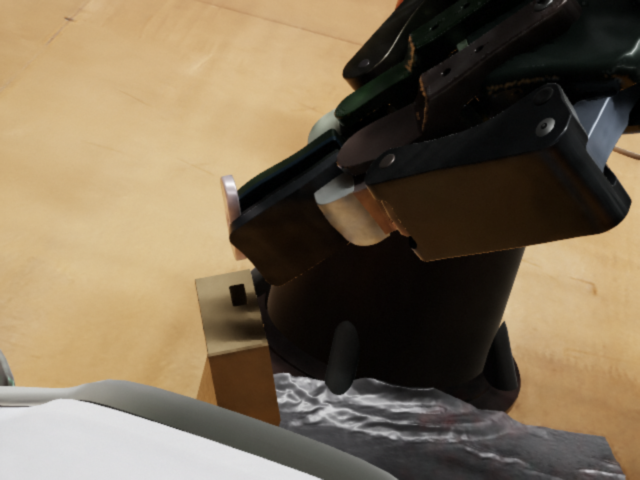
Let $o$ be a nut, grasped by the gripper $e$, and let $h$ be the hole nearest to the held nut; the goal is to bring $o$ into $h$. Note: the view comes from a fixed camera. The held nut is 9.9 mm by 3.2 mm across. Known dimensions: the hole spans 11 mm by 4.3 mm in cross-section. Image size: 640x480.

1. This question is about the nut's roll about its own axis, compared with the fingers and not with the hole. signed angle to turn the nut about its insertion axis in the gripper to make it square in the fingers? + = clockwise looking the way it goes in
+10°
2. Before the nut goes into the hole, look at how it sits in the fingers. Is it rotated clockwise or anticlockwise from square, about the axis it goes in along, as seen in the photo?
It's rotated anticlockwise from square.
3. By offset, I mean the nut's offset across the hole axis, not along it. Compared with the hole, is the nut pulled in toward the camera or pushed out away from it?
Pulled in
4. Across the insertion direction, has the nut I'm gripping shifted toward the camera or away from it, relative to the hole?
It has shifted toward the camera.
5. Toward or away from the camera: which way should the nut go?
Away from the camera
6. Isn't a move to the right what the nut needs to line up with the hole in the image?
No
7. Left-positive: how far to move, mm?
2.2 mm
